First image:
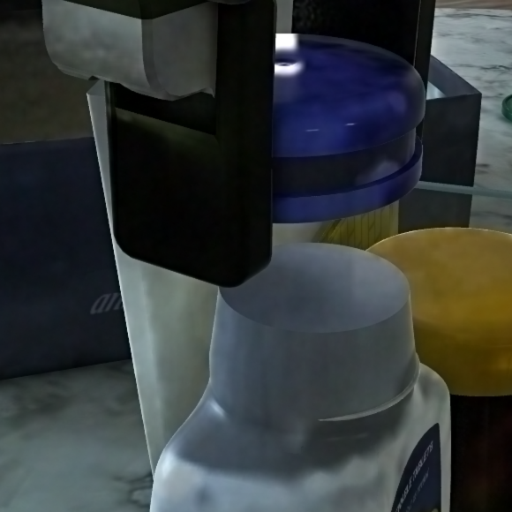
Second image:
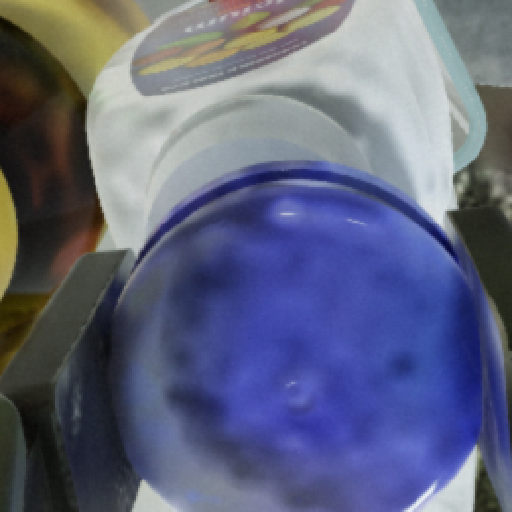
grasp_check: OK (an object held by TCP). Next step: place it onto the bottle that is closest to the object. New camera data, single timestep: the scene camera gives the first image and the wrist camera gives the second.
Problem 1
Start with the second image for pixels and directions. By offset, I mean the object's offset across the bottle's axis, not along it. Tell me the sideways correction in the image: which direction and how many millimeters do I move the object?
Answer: Left, 5 mm

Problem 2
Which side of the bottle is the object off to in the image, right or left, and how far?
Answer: Right, 5 mm

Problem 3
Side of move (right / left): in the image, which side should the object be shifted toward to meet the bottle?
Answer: Left

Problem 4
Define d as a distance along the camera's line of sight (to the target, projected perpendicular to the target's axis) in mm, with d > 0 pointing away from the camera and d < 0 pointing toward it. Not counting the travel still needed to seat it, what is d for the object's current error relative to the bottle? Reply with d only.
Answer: 2

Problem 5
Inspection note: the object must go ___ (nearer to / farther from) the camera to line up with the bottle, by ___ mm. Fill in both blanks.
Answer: Nearer to, 2 mm
